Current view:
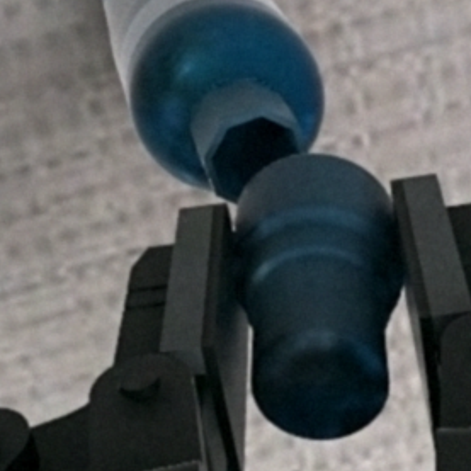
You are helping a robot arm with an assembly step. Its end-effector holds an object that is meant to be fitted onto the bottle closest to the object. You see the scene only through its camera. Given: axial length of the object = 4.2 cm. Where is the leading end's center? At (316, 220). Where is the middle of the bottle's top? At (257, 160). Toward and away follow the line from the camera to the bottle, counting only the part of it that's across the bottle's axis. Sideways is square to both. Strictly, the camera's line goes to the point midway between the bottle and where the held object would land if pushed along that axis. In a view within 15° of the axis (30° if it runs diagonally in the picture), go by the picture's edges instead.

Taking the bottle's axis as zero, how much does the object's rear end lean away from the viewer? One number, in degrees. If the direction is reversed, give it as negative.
3
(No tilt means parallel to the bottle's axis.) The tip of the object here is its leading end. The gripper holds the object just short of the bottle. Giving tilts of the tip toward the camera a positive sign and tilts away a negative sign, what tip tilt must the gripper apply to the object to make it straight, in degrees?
-3°
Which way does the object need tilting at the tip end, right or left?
Left
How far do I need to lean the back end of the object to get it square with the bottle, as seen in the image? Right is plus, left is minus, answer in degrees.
12°
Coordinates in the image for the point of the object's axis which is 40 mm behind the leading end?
(329, 383)
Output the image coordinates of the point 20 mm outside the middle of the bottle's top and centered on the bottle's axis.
(279, 203)
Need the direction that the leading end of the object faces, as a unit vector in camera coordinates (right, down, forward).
[-0.04, -0.46, 0.89]
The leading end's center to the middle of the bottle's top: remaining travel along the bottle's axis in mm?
29 mm
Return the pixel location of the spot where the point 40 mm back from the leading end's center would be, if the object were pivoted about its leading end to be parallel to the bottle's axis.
(384, 344)
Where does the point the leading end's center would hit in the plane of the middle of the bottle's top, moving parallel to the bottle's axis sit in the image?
(280, 155)
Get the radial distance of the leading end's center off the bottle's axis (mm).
4 mm
